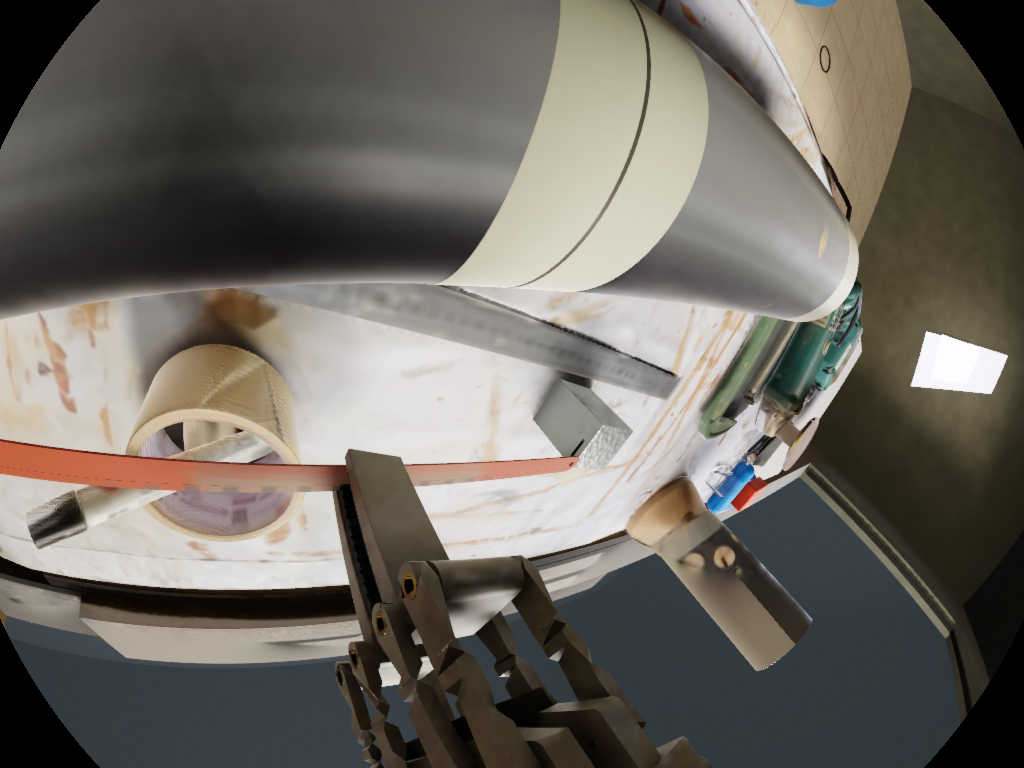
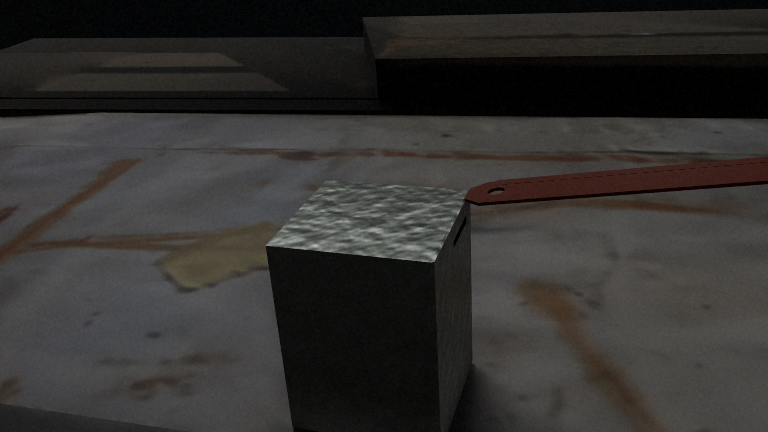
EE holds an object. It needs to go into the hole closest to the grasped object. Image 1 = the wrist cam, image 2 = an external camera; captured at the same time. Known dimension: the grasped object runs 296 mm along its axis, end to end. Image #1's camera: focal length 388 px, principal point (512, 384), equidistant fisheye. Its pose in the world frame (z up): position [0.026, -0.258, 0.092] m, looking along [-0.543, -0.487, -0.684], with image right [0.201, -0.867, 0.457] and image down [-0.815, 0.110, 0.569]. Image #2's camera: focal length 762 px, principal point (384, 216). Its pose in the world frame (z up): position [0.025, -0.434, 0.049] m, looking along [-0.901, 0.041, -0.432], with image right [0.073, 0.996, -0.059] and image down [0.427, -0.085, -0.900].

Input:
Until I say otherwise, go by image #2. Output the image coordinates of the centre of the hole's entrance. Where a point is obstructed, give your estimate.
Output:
(460, 231)

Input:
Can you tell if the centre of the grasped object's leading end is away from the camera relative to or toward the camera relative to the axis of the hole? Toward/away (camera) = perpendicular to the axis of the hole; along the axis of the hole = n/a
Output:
Away

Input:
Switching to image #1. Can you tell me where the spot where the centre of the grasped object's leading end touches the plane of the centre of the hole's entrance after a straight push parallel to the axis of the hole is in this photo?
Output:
(577, 462)

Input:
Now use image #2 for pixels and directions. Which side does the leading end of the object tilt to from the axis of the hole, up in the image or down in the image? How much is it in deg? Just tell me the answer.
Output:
Down, 8.4°

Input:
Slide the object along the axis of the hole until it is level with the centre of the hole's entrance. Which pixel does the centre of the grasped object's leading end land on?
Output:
(465, 194)

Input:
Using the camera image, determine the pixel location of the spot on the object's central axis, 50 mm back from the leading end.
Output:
(694, 176)

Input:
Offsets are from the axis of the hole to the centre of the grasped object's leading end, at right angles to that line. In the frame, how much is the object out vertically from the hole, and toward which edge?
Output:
9 mm, toward the top edge

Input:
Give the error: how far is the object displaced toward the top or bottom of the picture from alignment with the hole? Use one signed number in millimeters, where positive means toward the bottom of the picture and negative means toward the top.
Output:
-9 mm

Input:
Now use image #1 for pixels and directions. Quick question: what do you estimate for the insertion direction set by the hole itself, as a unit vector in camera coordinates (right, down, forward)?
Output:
[0.73, 0.20, 0.65]

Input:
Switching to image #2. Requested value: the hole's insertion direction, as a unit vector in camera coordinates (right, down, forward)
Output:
[-0.95, -0.08, 0.30]

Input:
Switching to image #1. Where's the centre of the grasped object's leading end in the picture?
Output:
(576, 462)

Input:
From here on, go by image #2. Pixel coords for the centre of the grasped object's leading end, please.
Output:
(467, 194)

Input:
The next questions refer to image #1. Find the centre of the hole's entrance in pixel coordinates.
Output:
(577, 448)

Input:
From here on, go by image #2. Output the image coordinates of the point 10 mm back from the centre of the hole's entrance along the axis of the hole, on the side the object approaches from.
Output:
(502, 235)

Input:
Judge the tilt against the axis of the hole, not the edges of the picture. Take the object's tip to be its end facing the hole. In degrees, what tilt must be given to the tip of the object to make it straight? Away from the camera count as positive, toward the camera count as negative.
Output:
-5.6°

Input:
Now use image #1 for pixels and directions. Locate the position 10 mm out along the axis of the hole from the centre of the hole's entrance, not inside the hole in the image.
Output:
(567, 447)

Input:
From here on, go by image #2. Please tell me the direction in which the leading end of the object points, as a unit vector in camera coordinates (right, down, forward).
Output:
[-0.92, 0.07, 0.39]

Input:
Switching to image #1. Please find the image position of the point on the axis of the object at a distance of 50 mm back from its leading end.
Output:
(530, 467)

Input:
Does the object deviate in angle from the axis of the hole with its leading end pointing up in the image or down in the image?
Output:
Up

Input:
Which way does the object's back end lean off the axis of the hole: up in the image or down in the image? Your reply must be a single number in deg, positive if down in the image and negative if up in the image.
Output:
5.1
